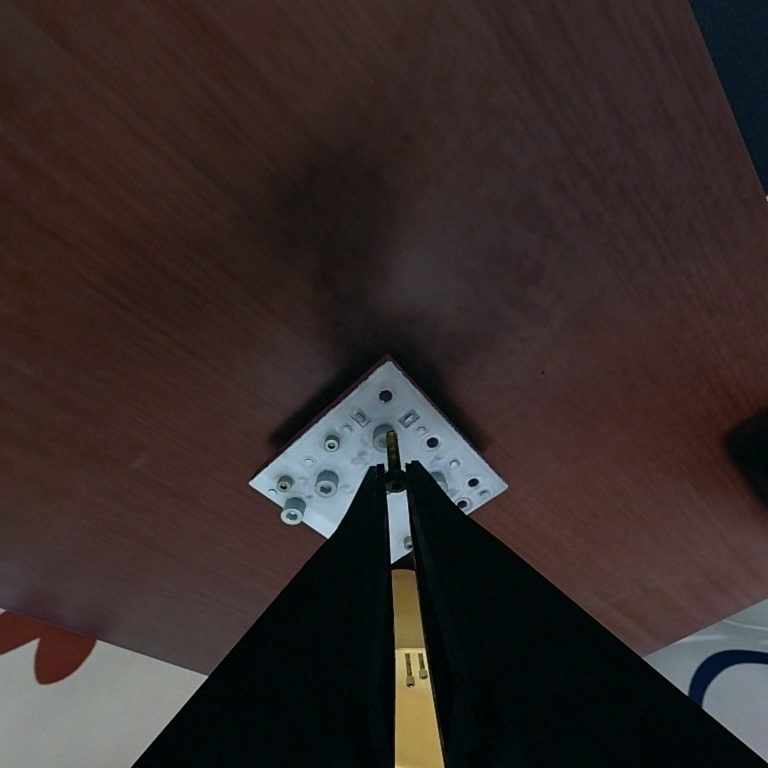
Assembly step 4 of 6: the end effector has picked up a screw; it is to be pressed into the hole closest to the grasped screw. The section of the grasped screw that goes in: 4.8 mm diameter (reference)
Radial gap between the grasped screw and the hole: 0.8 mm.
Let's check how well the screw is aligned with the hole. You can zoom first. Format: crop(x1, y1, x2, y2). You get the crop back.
crop(300, 340, 460, 500)
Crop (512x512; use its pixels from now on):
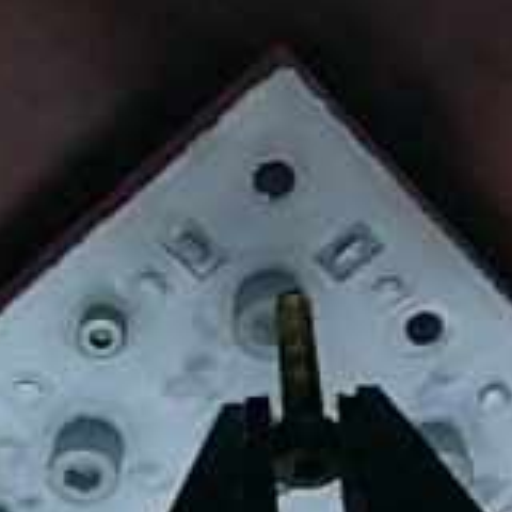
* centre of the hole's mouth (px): (274, 179)
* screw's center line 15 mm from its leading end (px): (301, 395)
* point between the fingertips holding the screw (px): (305, 439)
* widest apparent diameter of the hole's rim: 41 px
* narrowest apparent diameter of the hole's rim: 37 px
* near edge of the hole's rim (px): (272, 161)
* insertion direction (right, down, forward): [-0.05, -0.38, 0.92]
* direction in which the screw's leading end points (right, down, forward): [-0.05, -0.59, 0.80]
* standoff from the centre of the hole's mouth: 29.9 mm
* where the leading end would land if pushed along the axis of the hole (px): (278, 197)
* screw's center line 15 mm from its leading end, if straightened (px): (301, 371)
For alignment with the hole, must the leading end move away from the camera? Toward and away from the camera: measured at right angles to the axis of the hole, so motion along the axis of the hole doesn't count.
no
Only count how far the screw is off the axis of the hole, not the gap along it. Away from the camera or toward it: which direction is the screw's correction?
Toward the camera.
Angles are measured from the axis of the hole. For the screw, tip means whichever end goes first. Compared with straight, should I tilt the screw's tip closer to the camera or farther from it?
Farther from the camera.
